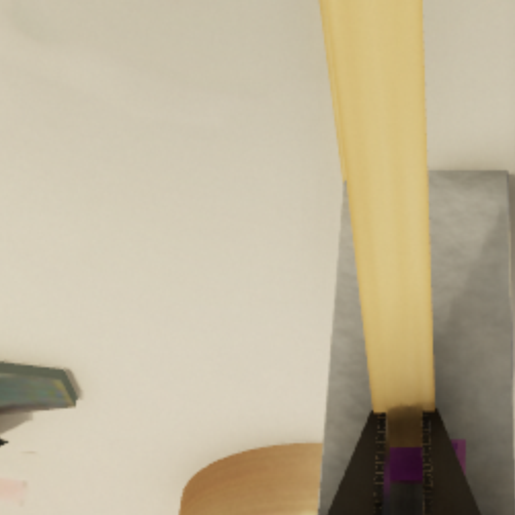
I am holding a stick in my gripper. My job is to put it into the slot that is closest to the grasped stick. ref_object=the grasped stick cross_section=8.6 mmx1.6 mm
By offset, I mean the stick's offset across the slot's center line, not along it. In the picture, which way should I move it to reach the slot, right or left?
right
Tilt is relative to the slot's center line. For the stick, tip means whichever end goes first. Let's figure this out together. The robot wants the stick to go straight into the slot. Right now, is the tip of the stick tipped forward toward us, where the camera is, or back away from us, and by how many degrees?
Forward toward us, 4 degrees.
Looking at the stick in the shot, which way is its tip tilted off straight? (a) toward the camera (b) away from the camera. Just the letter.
a
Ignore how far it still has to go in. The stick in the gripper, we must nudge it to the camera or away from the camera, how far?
To the camera, 2 mm.
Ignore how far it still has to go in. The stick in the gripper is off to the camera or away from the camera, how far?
Away from the camera, 2 mm.
